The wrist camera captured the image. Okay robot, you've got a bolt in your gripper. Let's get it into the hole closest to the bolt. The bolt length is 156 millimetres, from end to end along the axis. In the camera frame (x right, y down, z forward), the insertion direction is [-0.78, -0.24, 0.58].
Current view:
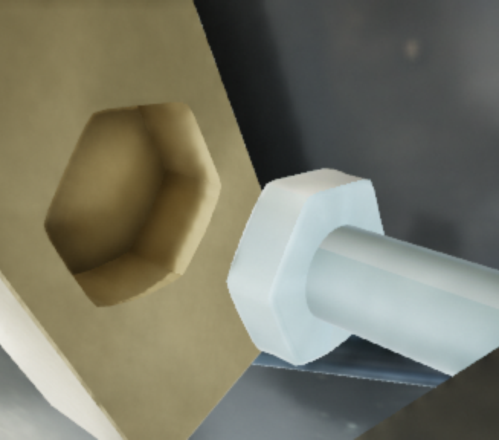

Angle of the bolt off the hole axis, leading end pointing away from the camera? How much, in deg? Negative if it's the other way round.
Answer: 1
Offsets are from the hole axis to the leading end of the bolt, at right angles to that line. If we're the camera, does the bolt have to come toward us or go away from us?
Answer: toward us
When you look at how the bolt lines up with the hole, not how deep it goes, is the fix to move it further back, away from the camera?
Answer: No
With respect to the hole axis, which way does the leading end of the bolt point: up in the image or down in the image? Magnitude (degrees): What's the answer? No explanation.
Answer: 0°
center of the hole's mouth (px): [143, 203]
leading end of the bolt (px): [285, 253]
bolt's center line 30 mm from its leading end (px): [425, 304]
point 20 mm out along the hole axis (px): [216, 229]
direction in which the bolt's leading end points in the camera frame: [-0.76, -0.24, 0.60]
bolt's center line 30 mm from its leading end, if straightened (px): [427, 304]
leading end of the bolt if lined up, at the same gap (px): [234, 235]
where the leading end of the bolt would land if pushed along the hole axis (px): [197, 222]
